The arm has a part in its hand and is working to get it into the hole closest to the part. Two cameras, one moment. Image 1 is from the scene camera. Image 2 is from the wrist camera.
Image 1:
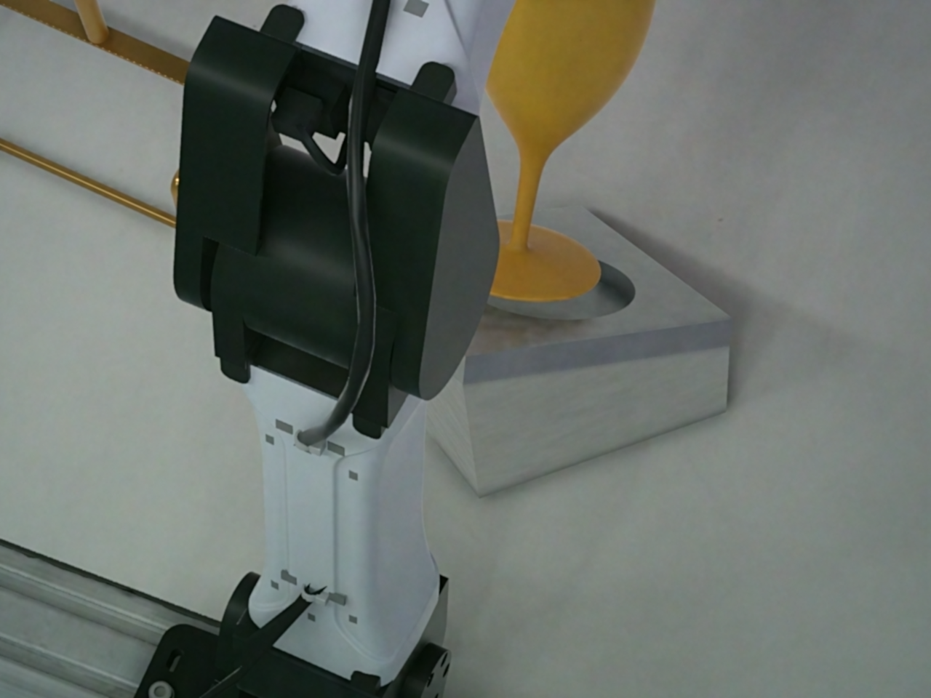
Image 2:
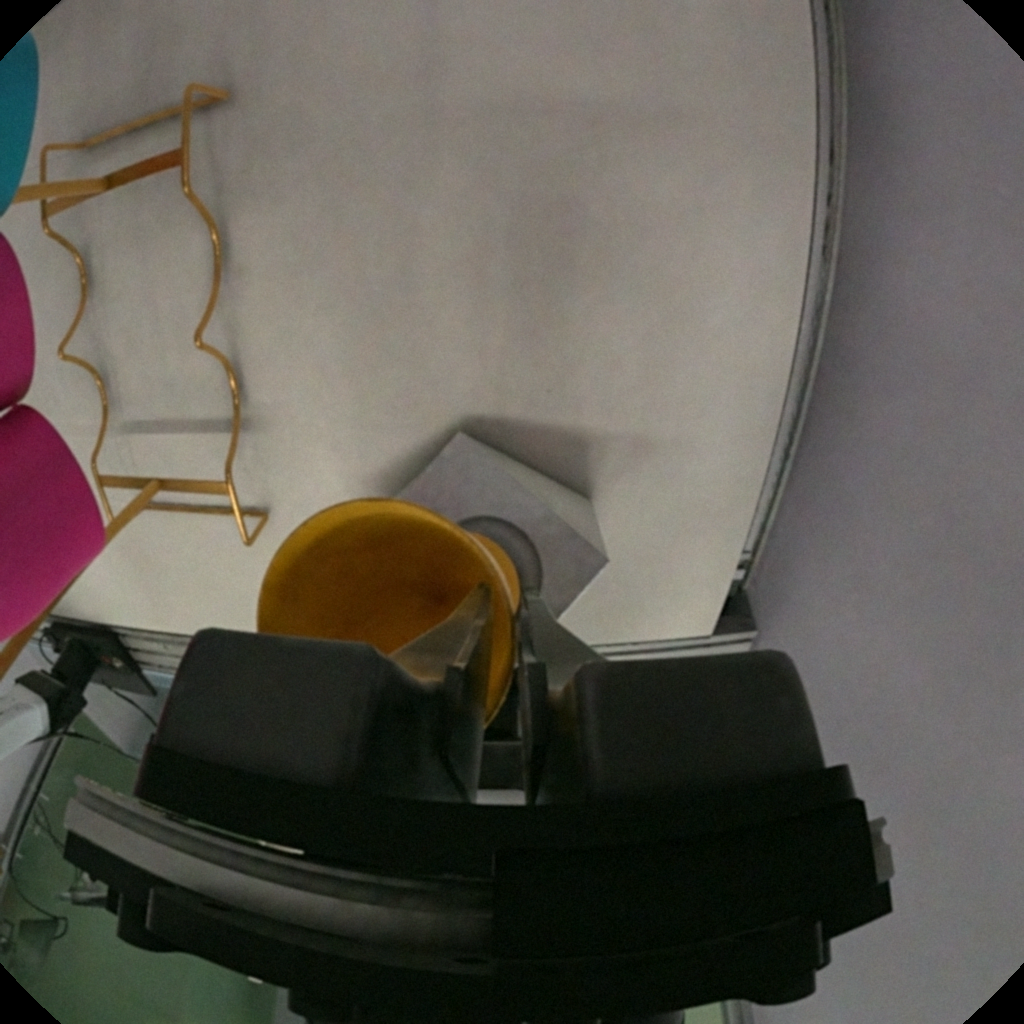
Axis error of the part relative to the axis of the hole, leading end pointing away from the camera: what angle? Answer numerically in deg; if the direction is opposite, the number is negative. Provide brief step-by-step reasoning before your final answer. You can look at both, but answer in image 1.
Leading end at (515, 261)
50 mm back along its center line: (532, 159)
If it were straight, that would be at (526, 156)
The difference has a component of 2.2 px nearer to the camera
At about 0.82 px/mm, that's 2.2 / 0.82 = 2.7 mm
Its rear end leans asin(2.7 / 50) = 3° that way, so its leading end points further from the camera
Answer: 3
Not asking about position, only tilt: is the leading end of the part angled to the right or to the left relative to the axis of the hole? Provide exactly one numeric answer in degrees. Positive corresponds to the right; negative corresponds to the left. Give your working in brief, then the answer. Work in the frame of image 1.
Leading end at (515, 261)
50 mm back along its center line: (532, 159)
If it were straight, that would be at (526, 156)
The difference has a component of 6.4 px to the right
At about 2.3 px/mm, that's 6.4 / 2.3 = 2.8 mm
Its rear end leans asin(2.8 / 50) = 3° that way, so its leading end points to the left
Answer: -3
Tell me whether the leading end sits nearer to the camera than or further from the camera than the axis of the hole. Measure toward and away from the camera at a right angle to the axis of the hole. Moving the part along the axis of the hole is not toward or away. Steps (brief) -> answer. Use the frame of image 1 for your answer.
Leading end at (515, 261), hole at (547, 282)
Gap along the axis ≈ 10.9 mm
Pushed straight in, it lands at (512, 284)
Its miss has a component of 5.4 px nearer to the camera
Scale that way ≈ 0.89 px/mm
Offset = 5.4 / 0.89 = 6.1 mm
Answer: Nearer
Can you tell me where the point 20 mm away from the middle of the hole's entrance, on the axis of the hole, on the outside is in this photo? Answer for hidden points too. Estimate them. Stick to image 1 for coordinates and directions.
(552, 241)
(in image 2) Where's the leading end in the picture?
(459, 590)
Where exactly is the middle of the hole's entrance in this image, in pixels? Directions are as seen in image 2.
(482, 574)
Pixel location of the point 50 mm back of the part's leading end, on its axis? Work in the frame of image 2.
(444, 598)
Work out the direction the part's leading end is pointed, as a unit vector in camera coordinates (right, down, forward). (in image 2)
[0.05, 0.08, 1.00]
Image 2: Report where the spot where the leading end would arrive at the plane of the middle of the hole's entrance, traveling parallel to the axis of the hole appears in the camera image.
(463, 590)
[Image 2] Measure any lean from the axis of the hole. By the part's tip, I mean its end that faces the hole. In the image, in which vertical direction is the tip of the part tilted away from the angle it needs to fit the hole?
Up
